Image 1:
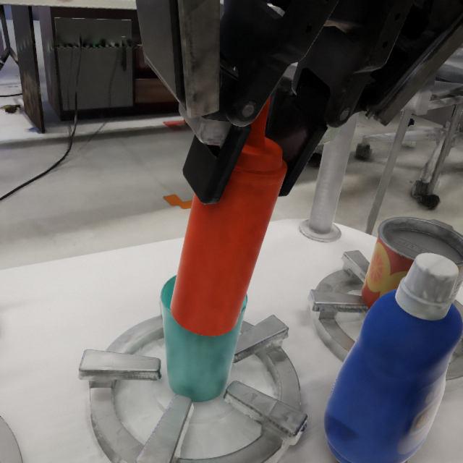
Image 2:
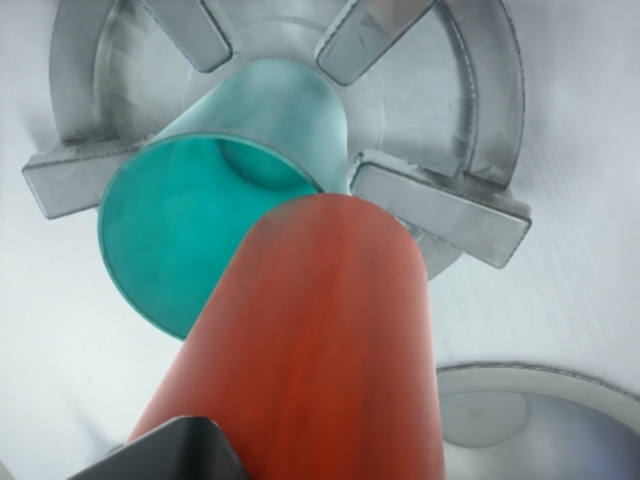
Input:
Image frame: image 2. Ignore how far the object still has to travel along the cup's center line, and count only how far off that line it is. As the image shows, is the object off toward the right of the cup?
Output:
Yes

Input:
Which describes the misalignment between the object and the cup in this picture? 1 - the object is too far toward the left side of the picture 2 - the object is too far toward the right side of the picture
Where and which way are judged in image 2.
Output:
2

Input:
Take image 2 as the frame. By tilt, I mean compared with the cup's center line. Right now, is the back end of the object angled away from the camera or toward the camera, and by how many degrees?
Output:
Toward the camera, 8 degrees
